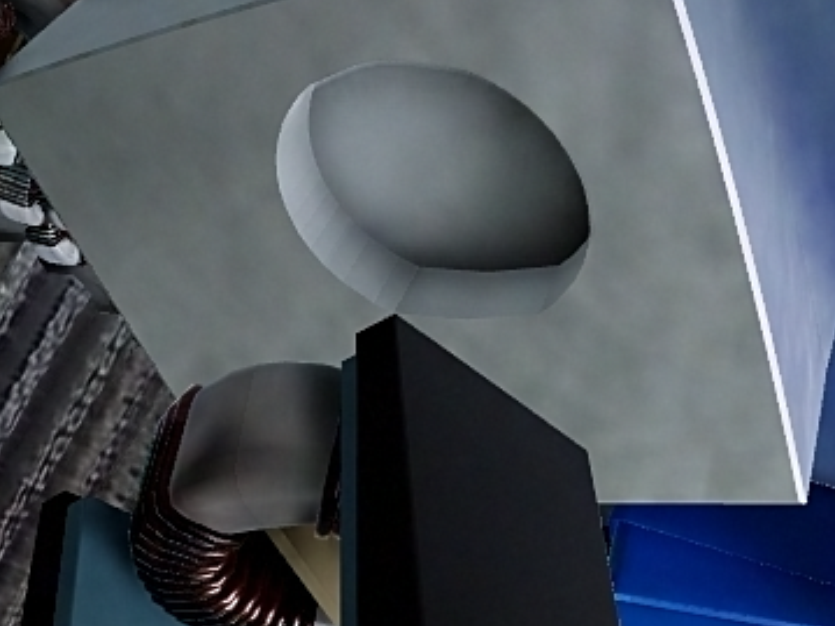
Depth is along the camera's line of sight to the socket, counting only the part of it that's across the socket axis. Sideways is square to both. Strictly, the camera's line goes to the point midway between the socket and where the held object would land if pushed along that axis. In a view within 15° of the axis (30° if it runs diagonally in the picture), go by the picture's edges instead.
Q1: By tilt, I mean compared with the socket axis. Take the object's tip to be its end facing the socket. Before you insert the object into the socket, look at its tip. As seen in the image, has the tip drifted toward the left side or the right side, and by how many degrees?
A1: The left side, 16 degrees
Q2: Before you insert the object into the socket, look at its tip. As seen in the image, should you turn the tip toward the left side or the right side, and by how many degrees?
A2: The right side, 16 degrees
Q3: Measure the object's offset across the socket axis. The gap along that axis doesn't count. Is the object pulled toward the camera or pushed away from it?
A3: pushed
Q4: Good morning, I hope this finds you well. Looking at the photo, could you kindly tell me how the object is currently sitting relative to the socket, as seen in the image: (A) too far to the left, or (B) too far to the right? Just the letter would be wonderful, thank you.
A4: B
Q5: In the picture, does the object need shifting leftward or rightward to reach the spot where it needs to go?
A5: It needs shifting leftward.
